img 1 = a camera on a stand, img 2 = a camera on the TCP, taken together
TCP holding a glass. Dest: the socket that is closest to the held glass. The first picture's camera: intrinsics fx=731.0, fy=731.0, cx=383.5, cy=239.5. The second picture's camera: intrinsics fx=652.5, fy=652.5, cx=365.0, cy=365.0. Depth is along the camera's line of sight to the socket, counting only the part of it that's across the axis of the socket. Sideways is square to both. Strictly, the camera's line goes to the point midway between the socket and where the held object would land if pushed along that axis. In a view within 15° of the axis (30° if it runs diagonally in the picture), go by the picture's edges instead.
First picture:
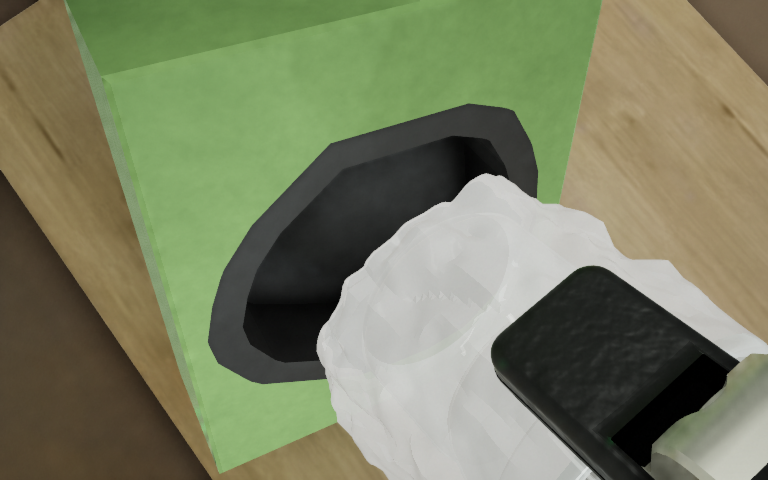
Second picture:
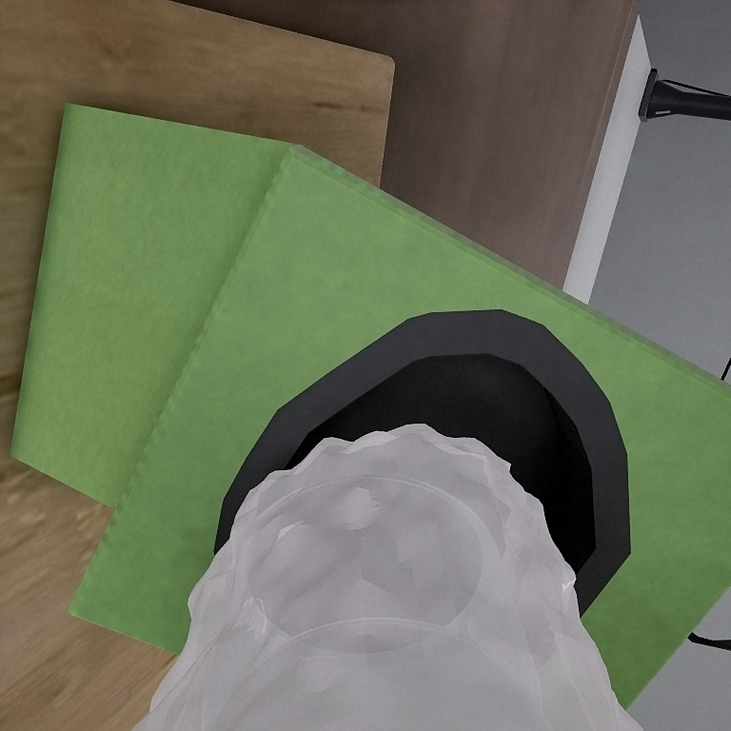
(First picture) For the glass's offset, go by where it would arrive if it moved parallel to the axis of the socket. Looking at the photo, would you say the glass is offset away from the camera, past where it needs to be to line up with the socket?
Yes

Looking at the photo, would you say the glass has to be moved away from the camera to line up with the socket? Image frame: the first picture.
No

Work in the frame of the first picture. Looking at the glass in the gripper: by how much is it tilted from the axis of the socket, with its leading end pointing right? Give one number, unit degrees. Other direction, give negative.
-7

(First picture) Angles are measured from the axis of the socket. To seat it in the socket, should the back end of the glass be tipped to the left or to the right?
left
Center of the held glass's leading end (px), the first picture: (430,288)
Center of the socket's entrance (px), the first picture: (388,263)
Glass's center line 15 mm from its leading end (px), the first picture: (476,332)
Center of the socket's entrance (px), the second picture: (435,528)
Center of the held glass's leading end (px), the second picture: (380,563)
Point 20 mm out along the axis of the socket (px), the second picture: (456,609)
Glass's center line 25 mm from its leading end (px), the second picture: (392,703)
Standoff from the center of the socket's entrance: 4.6 mm
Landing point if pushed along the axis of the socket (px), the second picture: (378,546)
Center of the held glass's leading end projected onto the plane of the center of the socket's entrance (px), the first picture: (418,274)
